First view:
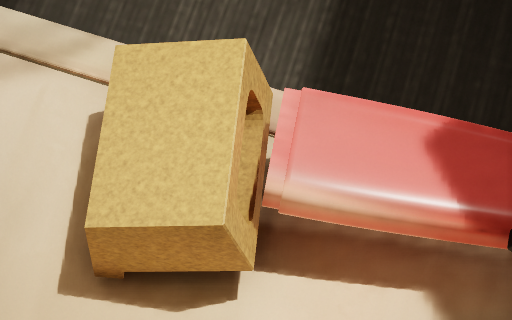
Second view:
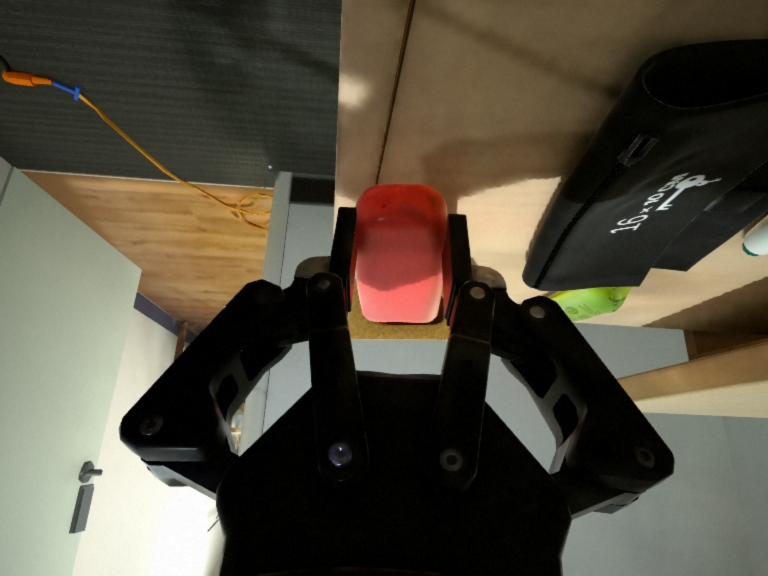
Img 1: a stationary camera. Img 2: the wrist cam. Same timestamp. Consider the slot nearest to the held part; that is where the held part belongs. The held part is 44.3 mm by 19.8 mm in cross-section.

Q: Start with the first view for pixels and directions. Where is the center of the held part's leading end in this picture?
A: [272, 146]
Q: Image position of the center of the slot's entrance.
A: [250, 156]
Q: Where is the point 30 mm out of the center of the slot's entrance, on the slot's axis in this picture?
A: [334, 154]
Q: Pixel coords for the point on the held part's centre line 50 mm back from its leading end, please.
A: [414, 173]
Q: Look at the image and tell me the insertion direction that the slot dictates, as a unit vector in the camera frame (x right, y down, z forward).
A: [-0.96, 0.03, 0.27]
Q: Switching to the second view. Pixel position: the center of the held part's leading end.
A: [400, 308]
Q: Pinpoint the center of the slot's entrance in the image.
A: [407, 308]
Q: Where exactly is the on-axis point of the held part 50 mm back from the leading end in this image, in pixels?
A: [400, 273]
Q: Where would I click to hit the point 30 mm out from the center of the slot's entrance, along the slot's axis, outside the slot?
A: [404, 307]
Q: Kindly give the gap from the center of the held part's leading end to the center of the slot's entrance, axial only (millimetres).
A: 7.6 mm
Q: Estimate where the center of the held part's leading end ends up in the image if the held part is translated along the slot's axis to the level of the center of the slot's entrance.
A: [401, 308]
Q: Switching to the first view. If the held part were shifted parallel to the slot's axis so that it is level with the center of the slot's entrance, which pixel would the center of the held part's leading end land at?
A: [251, 146]
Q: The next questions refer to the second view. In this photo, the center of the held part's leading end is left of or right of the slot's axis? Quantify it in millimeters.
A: Left, 3.7 mm
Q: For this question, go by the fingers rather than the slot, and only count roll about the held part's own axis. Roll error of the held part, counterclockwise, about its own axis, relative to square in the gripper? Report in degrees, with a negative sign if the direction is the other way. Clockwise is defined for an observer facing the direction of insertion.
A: 1
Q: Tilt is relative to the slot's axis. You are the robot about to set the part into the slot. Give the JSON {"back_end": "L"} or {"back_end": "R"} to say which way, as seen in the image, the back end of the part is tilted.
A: {"back_end": "R"}
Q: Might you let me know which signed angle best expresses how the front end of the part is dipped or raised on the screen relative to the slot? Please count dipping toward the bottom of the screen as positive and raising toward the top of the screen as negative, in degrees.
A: +20°
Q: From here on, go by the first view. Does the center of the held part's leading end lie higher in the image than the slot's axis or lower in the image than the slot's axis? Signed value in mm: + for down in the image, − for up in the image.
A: -3.5
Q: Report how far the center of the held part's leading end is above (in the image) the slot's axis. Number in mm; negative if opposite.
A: 3.5
